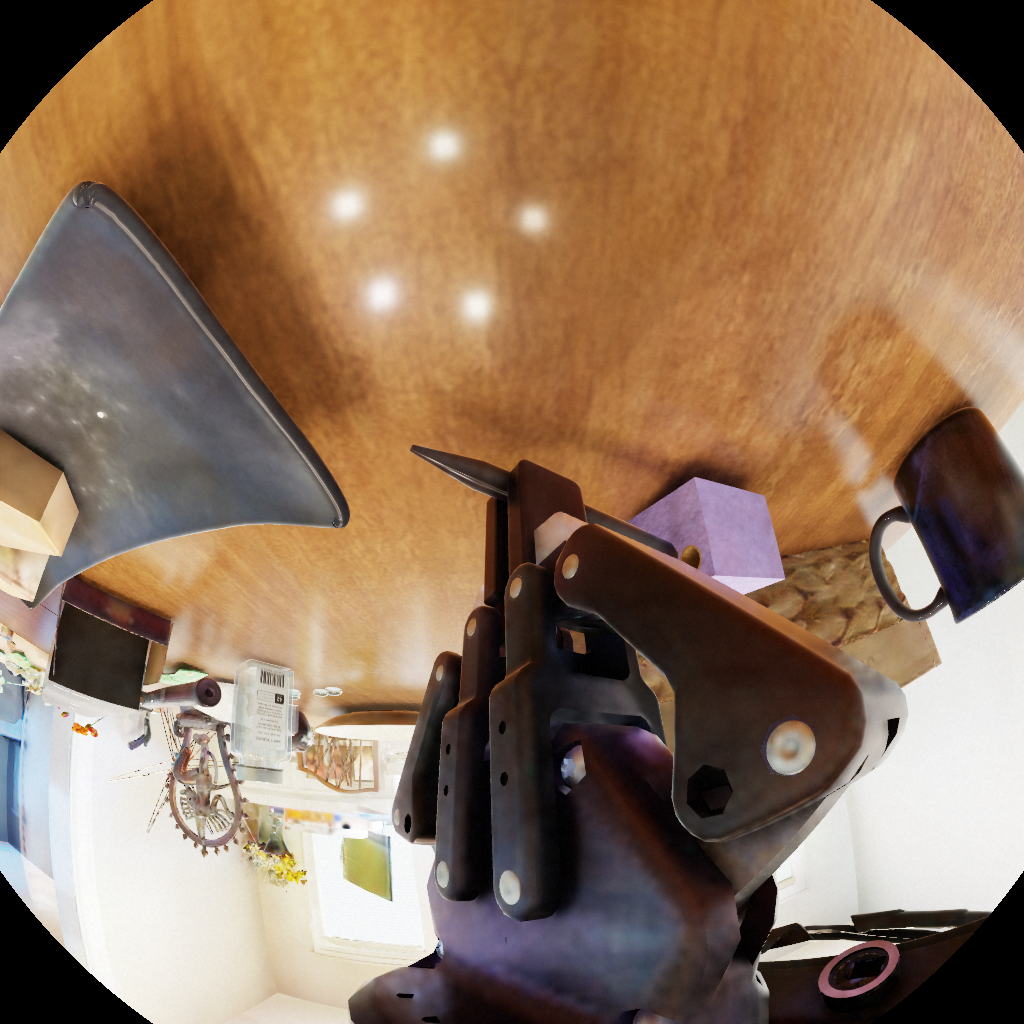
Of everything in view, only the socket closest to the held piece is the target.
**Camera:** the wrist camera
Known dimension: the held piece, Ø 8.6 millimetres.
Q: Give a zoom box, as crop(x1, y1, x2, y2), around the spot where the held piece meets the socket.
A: crop(590, 490, 740, 640)
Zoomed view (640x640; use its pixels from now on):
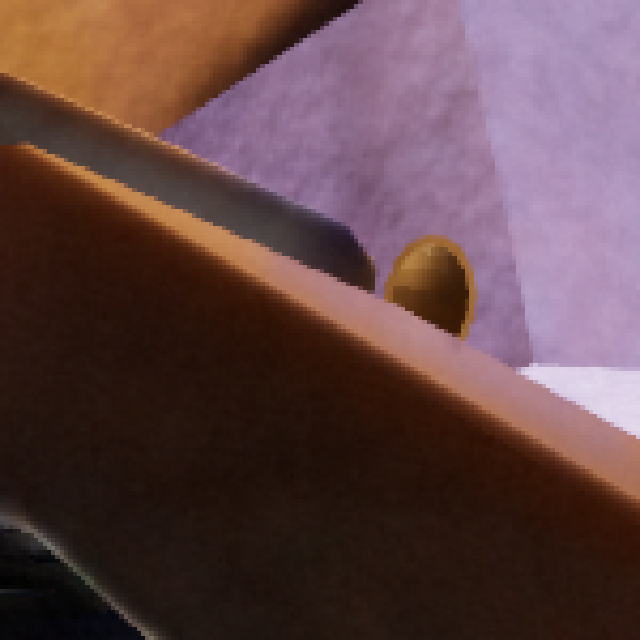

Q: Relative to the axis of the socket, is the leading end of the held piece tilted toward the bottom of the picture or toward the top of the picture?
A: Down

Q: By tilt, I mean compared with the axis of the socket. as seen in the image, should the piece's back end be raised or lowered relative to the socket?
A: it should be lowered.

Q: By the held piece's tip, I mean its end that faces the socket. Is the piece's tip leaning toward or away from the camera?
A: It's leaning away from the camera.

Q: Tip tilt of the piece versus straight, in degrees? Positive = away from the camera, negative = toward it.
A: +3°

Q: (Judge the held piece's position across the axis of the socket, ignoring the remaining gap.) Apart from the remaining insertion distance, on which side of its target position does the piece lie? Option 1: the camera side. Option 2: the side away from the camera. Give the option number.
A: 2

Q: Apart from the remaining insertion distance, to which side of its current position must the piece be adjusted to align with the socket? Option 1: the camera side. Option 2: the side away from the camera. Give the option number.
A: 1
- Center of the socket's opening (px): [428, 300]
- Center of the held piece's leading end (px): [355, 282]
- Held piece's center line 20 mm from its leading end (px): [197, 215]
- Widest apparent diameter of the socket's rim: 112 px
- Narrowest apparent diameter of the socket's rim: 77 px
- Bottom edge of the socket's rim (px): [422, 357]
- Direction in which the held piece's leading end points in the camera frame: [0.86, 0.33, 0.40]
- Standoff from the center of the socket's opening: 3 mm
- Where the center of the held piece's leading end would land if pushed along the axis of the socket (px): [375, 284]
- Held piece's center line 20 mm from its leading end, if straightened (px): [179, 265]
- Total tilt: 12°
